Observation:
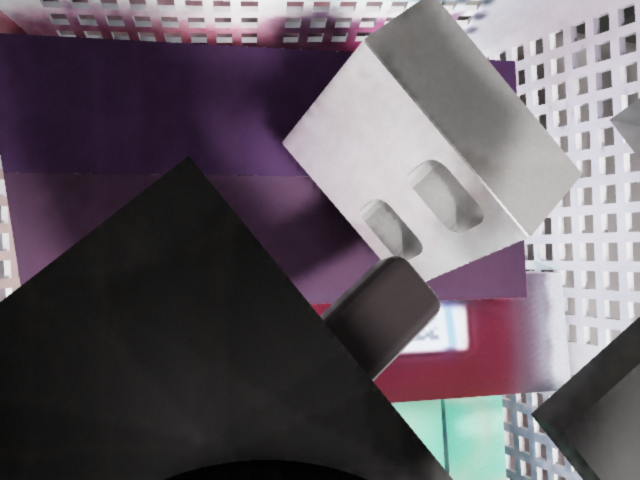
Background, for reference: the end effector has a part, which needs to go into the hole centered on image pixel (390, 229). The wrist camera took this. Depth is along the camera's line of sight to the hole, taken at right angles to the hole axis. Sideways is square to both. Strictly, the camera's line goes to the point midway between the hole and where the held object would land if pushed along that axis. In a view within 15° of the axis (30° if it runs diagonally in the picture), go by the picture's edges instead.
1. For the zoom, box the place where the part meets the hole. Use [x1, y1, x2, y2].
[300, 150, 590, 440]
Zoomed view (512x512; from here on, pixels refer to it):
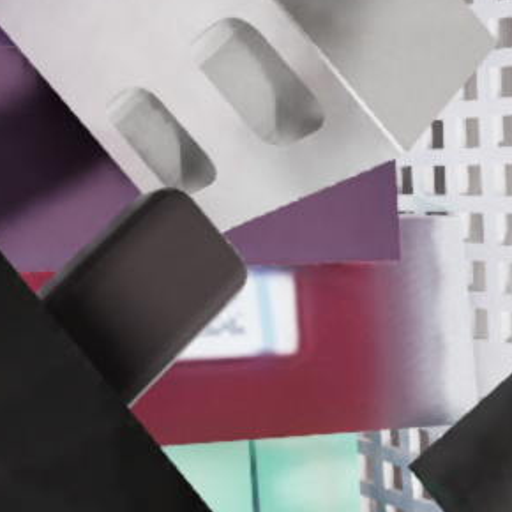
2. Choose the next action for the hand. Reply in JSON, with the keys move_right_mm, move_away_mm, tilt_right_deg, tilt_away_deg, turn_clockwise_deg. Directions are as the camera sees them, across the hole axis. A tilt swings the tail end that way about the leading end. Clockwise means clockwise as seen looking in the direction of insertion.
{"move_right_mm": -17.0, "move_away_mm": 7.3, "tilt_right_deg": 2, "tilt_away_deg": -2, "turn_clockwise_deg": 0}
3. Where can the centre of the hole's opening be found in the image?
(159, 141)
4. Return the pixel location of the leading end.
(201, 230)
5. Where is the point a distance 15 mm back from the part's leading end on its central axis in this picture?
(148, 282)
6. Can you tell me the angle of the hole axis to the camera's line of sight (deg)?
55.3
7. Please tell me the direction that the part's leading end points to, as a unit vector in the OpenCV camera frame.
[0.68, -0.57, 0.46]
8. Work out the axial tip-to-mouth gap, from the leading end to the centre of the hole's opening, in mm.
13
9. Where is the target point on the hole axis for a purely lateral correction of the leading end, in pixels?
(119, 180)
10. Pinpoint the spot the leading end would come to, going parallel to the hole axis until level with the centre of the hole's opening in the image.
(240, 187)
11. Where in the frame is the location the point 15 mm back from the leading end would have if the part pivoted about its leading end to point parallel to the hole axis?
(151, 283)
